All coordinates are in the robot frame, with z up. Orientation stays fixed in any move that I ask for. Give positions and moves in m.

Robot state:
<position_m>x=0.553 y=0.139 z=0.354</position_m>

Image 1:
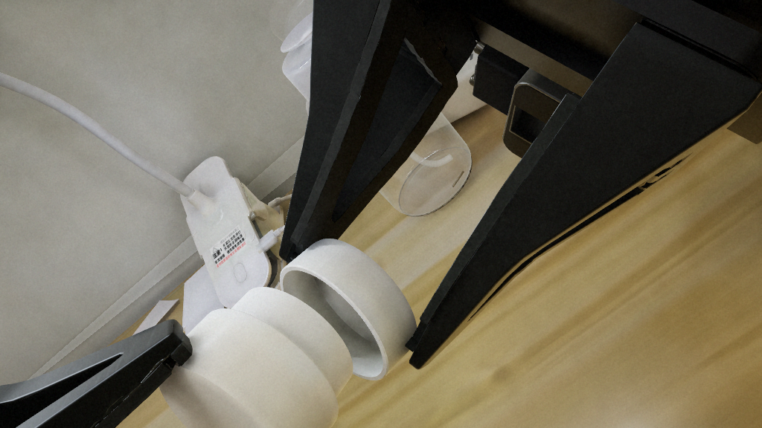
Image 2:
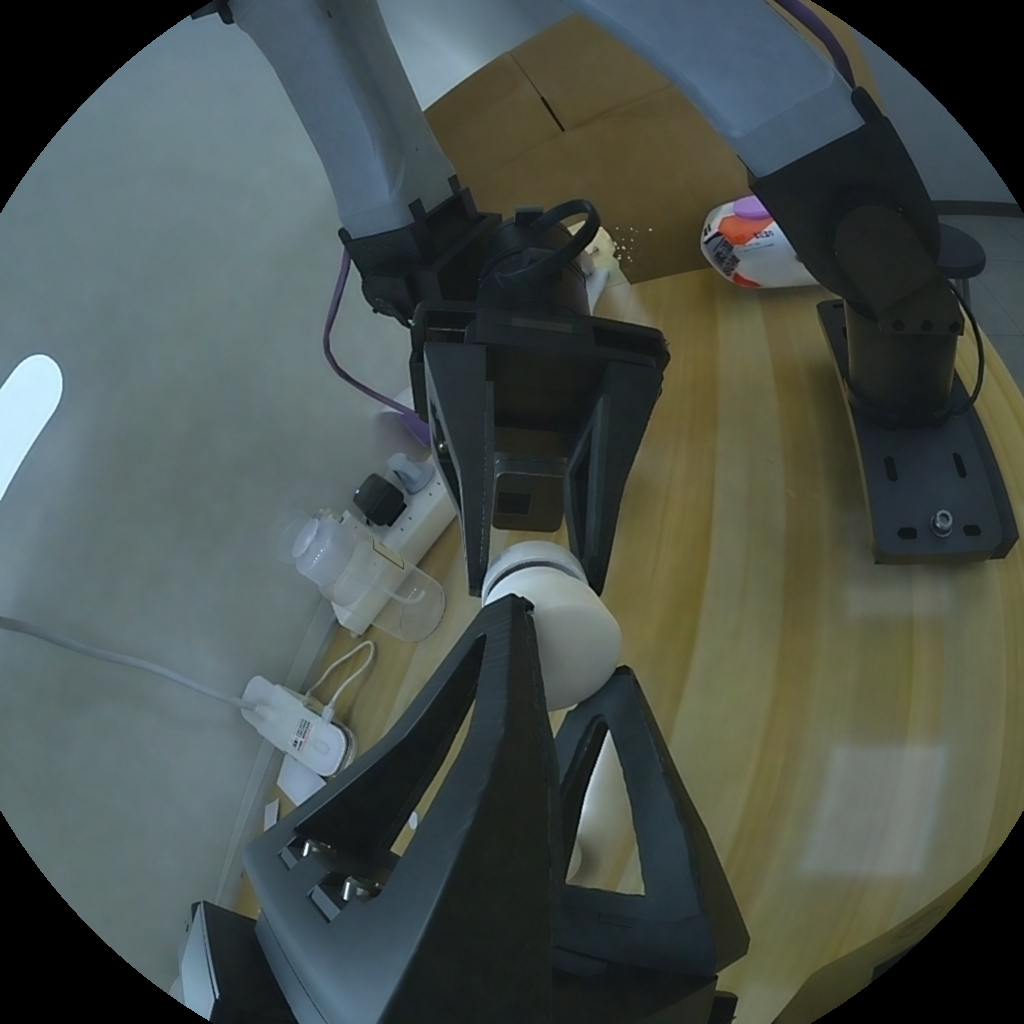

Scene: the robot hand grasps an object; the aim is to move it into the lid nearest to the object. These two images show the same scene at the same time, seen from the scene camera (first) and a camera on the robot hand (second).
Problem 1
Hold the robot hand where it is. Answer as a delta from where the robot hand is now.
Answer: x=0.000 y=0.000 z=0.000
